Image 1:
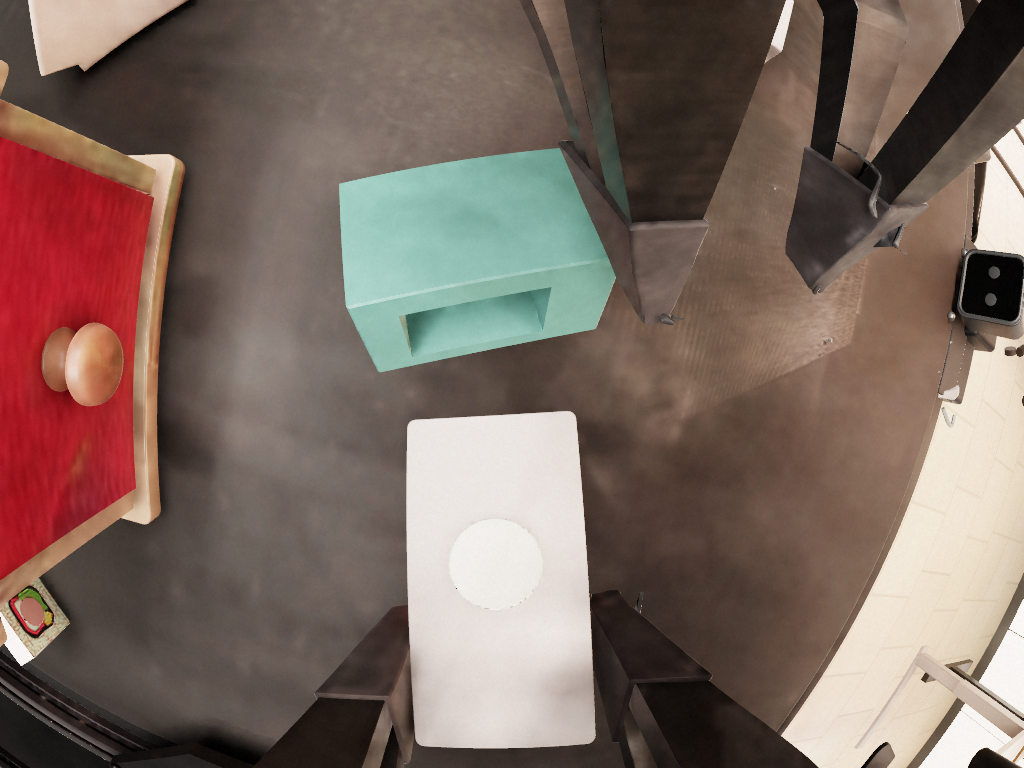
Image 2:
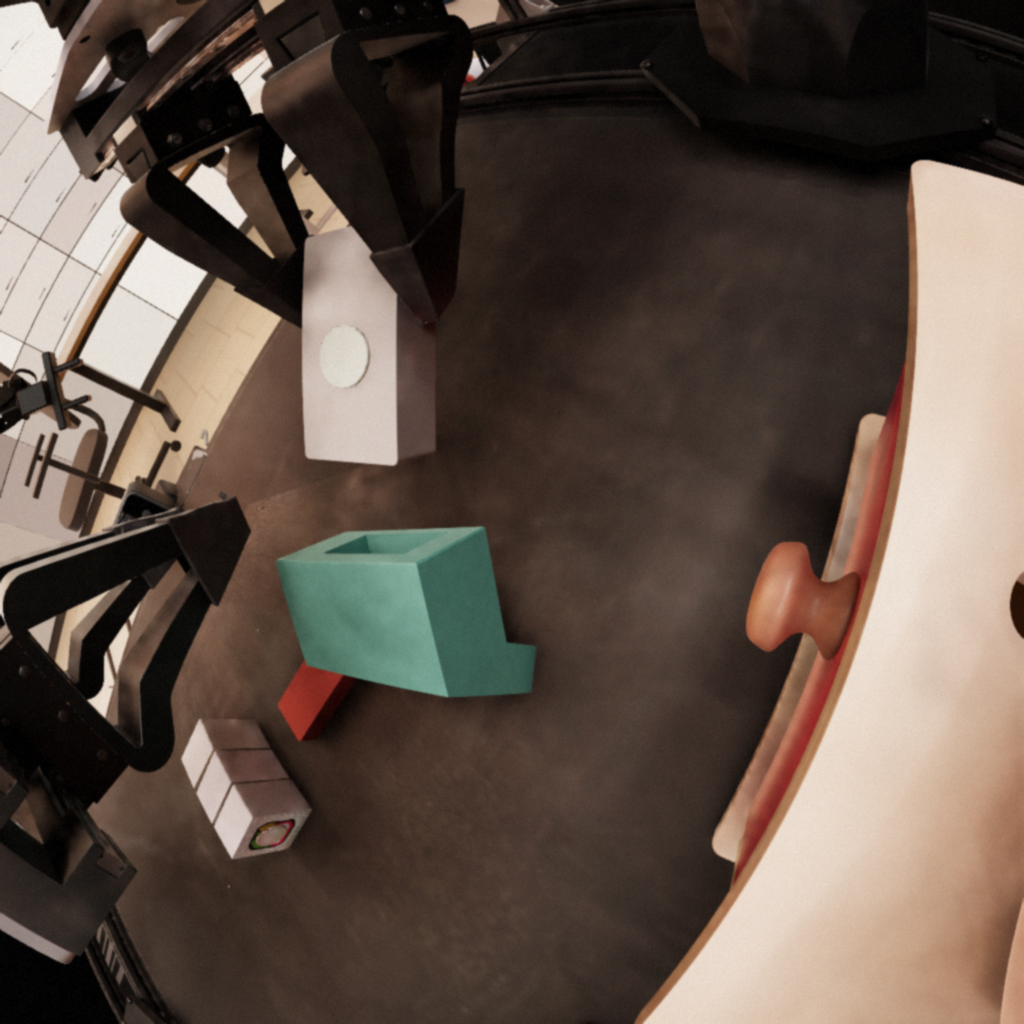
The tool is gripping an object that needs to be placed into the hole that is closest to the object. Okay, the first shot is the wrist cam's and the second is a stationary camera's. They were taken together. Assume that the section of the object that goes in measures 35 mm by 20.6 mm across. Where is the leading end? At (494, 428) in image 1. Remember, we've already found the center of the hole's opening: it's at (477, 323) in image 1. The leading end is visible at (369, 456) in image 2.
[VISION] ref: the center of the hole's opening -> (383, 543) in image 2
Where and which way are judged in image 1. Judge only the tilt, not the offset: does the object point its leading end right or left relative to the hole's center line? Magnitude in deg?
right, 11°
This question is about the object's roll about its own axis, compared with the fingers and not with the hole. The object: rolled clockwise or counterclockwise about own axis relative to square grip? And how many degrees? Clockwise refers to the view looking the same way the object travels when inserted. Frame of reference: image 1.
counterclockwise, 4°
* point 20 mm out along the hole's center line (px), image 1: (495, 397)
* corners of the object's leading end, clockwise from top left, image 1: (407, 419), (575, 410), (569, 435), (428, 443)
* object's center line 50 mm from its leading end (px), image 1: (503, 654)
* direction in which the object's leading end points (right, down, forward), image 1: [-0.04, -0.93, 0.36]
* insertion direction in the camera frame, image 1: [-0.24, -0.90, 0.36]
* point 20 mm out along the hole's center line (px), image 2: (369, 480)
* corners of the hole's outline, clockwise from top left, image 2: (321, 553), (366, 534), (448, 532), (404, 553)
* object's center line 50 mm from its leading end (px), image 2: (368, 290)
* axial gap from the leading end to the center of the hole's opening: 27.2 mm
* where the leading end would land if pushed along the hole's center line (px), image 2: (387, 542)
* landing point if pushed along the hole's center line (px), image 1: (469, 325)
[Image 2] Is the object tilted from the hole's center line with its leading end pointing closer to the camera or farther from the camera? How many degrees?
farther, 7°
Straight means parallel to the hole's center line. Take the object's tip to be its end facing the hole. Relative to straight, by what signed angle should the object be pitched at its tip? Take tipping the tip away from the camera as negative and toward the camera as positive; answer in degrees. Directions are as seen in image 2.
+7°
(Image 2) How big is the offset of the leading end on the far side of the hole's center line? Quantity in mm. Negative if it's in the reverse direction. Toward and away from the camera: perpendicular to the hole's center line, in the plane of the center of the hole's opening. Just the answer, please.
-1.2
